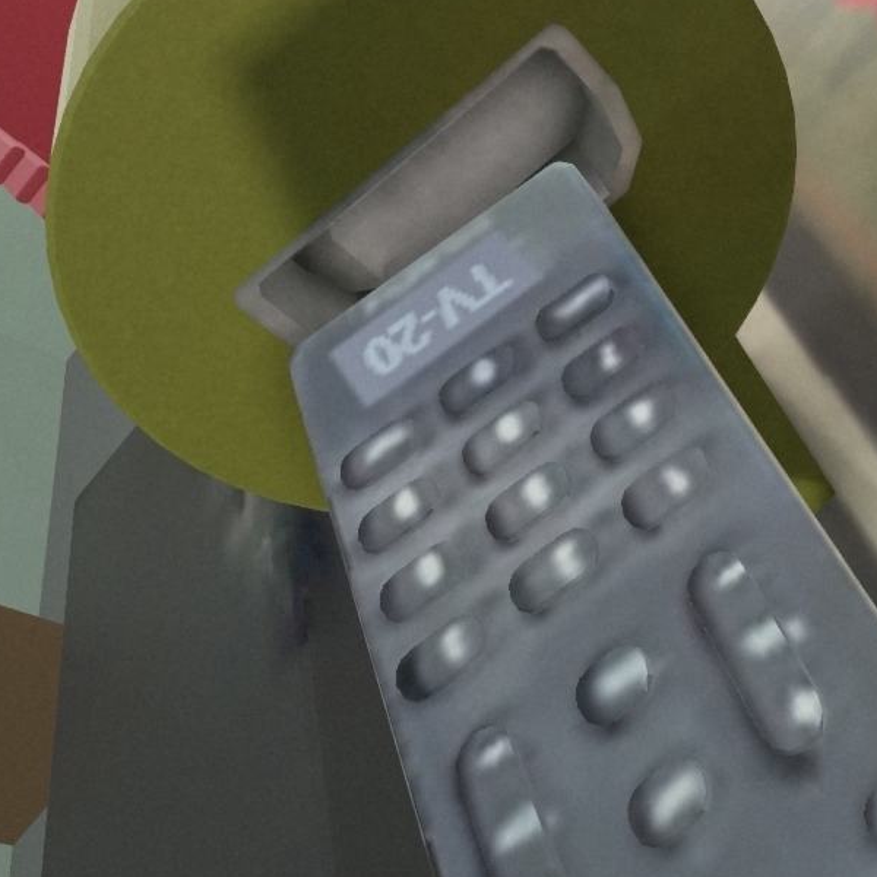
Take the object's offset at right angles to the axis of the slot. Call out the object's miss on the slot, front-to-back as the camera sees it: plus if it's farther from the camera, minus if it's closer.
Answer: +7.7 mm
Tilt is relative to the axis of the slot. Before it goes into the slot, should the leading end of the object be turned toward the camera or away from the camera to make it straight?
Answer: away
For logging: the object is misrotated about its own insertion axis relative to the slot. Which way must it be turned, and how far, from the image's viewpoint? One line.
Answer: counterclockwise 5.5 degrees
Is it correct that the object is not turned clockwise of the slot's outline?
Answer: No
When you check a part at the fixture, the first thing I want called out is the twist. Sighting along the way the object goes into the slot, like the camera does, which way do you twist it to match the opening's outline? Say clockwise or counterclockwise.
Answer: counterclockwise
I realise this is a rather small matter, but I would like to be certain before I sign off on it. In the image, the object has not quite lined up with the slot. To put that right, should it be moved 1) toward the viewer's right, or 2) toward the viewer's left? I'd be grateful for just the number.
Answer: 1
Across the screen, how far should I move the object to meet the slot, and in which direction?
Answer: 2.9 mm to the right
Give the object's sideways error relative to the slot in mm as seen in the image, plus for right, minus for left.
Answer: -2.9 mm
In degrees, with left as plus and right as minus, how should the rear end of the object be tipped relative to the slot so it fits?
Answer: +2.9°
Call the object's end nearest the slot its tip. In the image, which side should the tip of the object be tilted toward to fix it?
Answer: Right
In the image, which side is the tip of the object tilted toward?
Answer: Left
